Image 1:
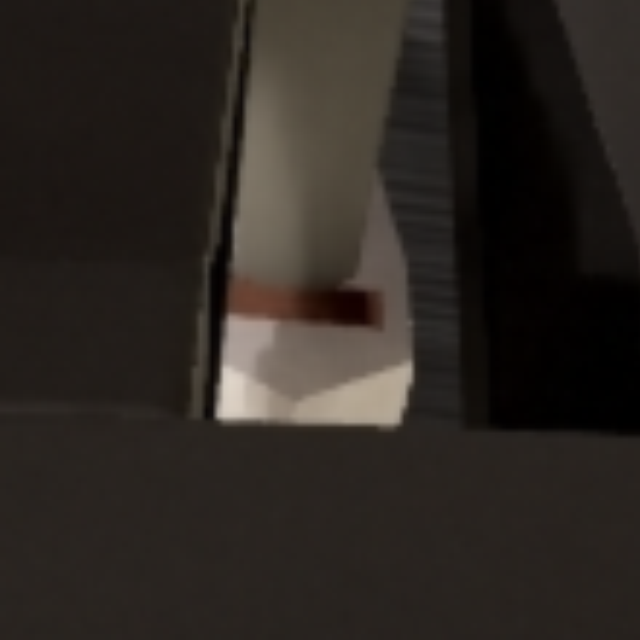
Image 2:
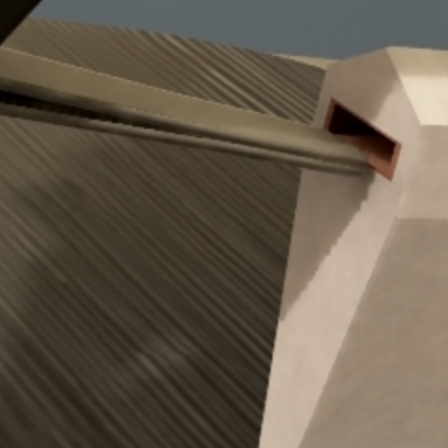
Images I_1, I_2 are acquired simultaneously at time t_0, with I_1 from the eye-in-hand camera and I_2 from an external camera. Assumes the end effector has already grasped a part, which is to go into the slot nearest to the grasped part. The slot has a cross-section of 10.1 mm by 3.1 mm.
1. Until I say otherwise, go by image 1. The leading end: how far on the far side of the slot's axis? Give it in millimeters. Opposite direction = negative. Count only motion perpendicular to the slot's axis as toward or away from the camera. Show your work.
Image 1: leading end at (294, 276), slot at (292, 301)
Image 2: leading end at (350, 155), slot at (360, 138)
Let g be the gap along the axis, d the offset away from image 1's camera, and s the offset to the right in image 1
s ≈ -0.2 mm
In image 1 it looks 1.6 mm out along the axis: 0.72 g + 0.7 d = 1.6
In image 2 it looks 1.6 mm across the axis (down is positive): 0.87 d - 0.49 s = 1.6
Solving: g = 0.5 mm, d = 1.7 mm
So: 1.7

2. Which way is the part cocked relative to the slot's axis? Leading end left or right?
right

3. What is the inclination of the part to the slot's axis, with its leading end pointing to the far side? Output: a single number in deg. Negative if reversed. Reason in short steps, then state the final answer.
If it were straight, the part would be seen about 46° from end-on
It's seen about 36° from end-on
Its rear end leans 46 - 36 = 10° to the near side, so its leading end points to the far side
So: 10
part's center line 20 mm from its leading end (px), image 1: (316, 77)
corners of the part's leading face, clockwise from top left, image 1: (234, 261), (354, 267), (354, 290), (234, 285)
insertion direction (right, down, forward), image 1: [-0.17, 0.74, 0.65]
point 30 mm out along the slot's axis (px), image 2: (73, 124)
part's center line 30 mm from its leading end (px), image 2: (93, 99)
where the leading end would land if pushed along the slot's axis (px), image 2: (355, 155)
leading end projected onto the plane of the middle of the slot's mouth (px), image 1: (293, 283)
